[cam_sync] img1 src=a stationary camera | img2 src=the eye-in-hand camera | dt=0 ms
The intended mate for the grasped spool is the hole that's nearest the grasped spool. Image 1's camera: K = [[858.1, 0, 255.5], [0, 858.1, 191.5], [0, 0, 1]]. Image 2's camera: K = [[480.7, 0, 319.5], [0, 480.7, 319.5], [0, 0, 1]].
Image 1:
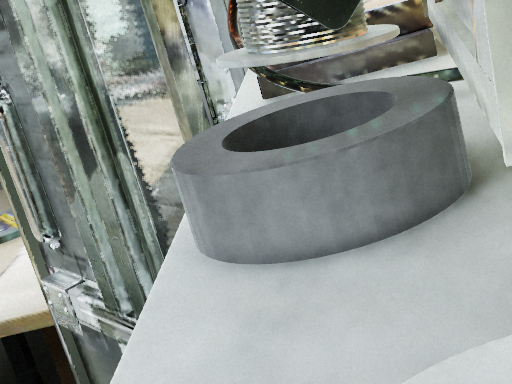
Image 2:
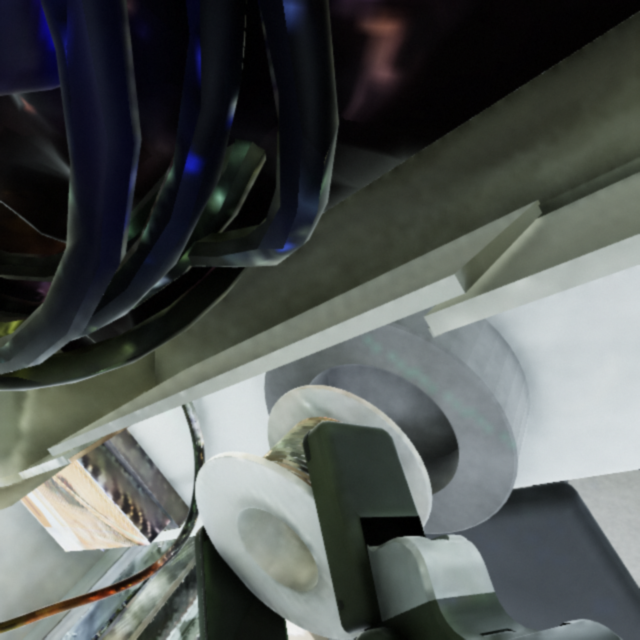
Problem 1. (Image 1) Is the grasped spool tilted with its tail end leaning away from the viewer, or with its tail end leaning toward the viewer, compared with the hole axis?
Away

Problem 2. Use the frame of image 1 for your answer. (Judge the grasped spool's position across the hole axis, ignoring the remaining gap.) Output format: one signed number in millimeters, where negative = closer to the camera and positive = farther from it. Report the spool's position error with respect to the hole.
-2.8

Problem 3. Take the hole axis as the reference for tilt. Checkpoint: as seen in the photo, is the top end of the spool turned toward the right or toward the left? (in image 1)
right

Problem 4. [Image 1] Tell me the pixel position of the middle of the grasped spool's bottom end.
(307, 49)

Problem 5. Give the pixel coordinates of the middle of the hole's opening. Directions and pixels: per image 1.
(308, 119)

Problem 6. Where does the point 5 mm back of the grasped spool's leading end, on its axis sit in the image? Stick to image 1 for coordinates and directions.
(304, 31)

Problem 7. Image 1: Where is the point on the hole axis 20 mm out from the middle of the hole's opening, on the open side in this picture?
(290, 52)

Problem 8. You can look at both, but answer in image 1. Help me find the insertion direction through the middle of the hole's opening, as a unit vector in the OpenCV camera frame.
[0.27, 0.92, 0.28]

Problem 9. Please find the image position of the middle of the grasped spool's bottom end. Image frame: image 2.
(344, 465)

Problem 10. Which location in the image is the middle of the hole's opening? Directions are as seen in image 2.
(375, 435)

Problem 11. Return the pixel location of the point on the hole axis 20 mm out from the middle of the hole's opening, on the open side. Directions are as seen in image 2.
(348, 480)

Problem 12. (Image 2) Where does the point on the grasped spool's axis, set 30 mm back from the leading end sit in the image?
(278, 546)

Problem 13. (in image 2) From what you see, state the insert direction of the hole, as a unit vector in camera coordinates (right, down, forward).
[0.47, -0.46, 0.76]

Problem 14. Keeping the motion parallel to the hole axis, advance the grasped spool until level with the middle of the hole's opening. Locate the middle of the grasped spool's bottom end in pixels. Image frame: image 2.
(372, 420)

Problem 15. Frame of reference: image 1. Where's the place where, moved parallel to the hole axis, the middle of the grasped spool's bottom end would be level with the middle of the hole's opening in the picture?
(325, 117)
